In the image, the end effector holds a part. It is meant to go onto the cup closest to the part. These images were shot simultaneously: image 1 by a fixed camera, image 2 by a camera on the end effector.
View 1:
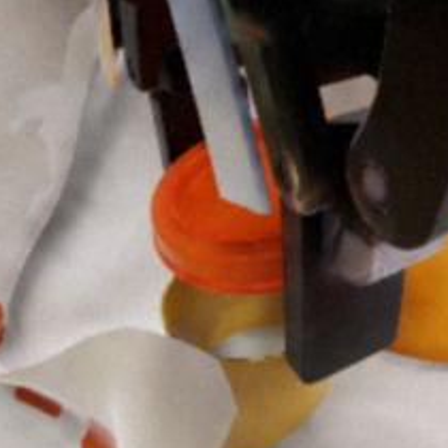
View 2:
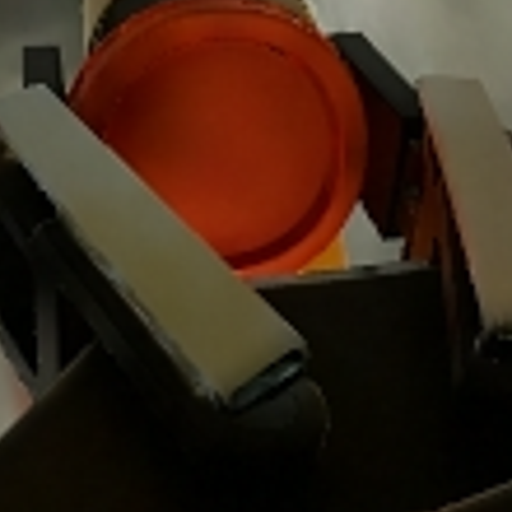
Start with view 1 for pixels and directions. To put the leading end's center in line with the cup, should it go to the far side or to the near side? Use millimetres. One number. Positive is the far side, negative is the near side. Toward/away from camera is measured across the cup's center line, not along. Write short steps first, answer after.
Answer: View 1: leading end at x=273, y=204, cup at x=254, y=290
View 2: leading end at x=213, y=146, cup at x=206, y=67
Let g be the gap along the axis, d the offset away from view 1's camera, and s the offset to the right in view 1
s ≈ 6.8 mm
In view 1 it looks 16.6 mm out along the axis: 0.8 g + 0.6 d - 0.02 s = 16.6
In view 2 it looks -6.7 mm across the axis (right is positive): 0.51 d - 0.86 s = -6.7
Solving: g = 22.2 mm, d = -1.7 mm
Answer: 1.7
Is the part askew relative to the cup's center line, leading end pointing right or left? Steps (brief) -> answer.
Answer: Leading end at x=273, y=204
10 mm back along its center line: x=262, y=164
If it were straight, that would be at x=267, y=161
The difference has a component of 5.3 px left
At about 5.02 px/mm, that's 5.3 / 5.02 = 1.1 mm
Its rear end leans asin(1.1 / 10) = 6° that way, so its leading end points right
Answer: right
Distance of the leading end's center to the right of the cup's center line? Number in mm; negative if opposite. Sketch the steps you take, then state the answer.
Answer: Leading end at x=273, y=204, cup at x=254, y=290
Gap along the axis ≈ 22.3 mm
Pushed straight on, it lands at x=285, y=290
Its miss has a component of 30.0 px right
Scale that way ≈ 4.38 px/mm
Offset = 30.0 / 4.38 = 6.8 mm
Answer: 6.8
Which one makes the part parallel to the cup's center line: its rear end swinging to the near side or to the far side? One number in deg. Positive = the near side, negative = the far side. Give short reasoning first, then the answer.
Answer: If it were straight, the part would be seen about 61° from end-on
It's seen about 56° from end-on
Its rear end leans 61 - 56 = 5° to the near side, so its leading end points to the far side
Answer: -5
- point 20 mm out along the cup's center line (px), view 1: x=242, y=215
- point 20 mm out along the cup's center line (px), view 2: x=236, y=109
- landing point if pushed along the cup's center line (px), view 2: x=183, y=96
